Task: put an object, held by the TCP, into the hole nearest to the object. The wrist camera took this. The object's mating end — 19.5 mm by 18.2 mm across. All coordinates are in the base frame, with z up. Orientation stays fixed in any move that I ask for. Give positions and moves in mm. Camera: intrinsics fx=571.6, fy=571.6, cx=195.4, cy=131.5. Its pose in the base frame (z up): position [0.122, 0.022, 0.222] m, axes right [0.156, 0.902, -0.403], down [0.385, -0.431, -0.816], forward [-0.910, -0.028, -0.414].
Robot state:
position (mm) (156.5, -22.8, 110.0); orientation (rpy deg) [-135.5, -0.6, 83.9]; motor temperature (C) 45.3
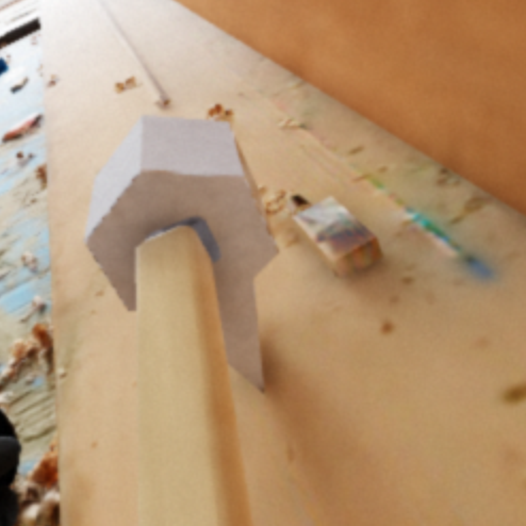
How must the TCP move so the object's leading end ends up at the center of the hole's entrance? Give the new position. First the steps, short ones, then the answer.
Now at (156.5, -22.8, 110.0)
Move by (-3.6, 2.5, -3.4)
x: 156.5 - 3.6 = 152.9
y: -22.8 + 2.5 = -20.3
z: 110.0 - 3.4 = 106.6
Answer: (152.9, -20.3, 106.6)

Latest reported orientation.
[-135.5, -0.6, 83.9]
